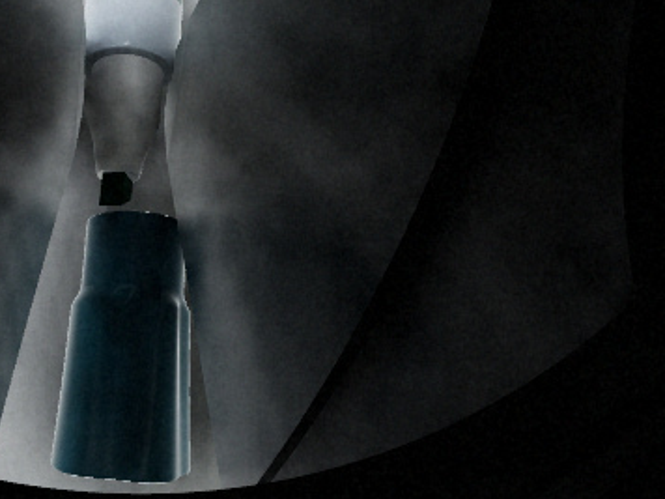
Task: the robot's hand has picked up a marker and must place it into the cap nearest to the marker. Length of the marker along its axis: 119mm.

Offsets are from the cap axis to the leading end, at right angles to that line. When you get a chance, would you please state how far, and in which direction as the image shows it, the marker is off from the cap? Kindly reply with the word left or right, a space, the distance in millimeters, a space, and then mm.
left 3.5 mm

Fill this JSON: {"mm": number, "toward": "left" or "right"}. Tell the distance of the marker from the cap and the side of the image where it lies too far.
{"mm": 3.5, "toward": "left"}
